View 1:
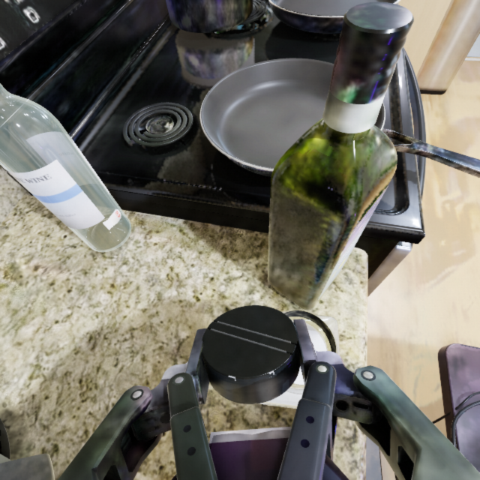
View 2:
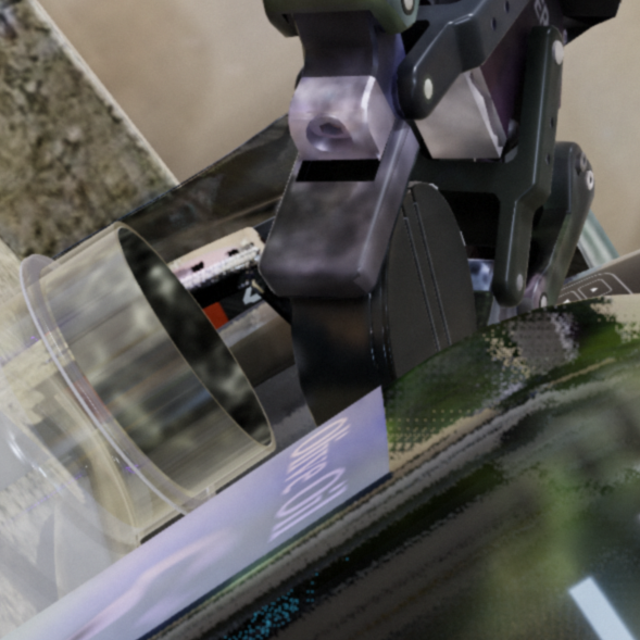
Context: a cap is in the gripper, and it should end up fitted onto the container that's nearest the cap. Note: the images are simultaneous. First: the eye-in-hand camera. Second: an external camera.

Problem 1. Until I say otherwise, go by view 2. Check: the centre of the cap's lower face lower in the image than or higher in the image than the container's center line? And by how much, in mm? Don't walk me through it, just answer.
14 mm lower
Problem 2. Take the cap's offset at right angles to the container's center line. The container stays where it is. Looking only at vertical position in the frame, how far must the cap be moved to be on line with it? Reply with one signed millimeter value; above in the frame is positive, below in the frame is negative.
+14 mm
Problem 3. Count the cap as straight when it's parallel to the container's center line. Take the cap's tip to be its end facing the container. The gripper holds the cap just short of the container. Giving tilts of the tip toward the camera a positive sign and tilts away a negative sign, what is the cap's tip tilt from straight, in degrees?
-23°
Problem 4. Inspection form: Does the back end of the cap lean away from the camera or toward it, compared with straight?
The back end leans 23° toward the camera.
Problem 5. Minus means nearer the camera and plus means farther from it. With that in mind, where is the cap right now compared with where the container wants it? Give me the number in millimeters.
+31 mm
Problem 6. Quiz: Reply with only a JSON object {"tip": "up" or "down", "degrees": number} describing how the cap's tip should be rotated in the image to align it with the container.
{"tip": "down", "degrees": 27}
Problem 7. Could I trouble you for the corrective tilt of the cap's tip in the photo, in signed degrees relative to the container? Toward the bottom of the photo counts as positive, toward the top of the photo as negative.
+27°
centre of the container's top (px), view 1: [299, 345]
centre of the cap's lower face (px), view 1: [252, 360]
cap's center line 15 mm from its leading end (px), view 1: [249, 341]
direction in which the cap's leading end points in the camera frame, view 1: [0.14, 0.90, 0.41]
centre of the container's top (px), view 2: [197, 336]
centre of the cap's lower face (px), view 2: [346, 323]
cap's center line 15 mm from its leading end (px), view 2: [414, 318]
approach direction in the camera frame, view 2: [-0.83, 0.55, -0.02]
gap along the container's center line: 22 mm
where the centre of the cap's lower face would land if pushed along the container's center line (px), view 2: [257, 382]
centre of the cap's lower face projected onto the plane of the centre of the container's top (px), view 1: [253, 365]
